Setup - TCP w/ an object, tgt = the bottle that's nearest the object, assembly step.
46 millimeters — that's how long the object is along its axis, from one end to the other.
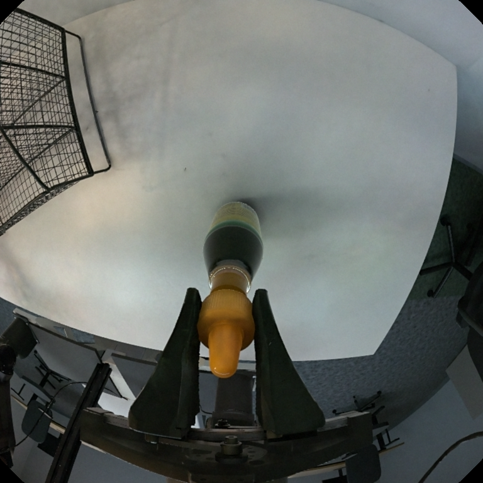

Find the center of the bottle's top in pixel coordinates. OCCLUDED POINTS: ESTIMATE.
(228, 300)
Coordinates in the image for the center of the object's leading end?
(227, 312)
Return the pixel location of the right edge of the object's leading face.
(254, 314)
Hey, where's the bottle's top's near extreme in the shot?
(229, 284)
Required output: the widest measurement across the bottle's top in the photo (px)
39
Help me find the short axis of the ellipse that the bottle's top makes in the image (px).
30
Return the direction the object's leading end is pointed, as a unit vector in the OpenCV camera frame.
[-0.02, -0.26, 0.97]
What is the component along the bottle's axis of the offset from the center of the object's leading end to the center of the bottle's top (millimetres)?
18.7
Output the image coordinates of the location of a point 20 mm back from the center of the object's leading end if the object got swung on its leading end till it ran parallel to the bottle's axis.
(224, 339)
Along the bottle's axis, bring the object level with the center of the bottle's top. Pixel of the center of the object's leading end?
(229, 292)
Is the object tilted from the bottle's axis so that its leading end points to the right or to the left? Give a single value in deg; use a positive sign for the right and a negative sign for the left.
-1
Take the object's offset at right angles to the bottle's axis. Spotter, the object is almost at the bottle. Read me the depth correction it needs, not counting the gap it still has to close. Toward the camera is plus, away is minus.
-6.1 mm
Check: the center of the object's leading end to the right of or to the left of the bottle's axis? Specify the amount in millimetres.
0.3 mm right
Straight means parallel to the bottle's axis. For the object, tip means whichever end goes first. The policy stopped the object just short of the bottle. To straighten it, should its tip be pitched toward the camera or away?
Its tip should be pitched toward the camera.
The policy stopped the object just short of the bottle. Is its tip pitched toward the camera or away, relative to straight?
Its tip is pitched away from the camera.
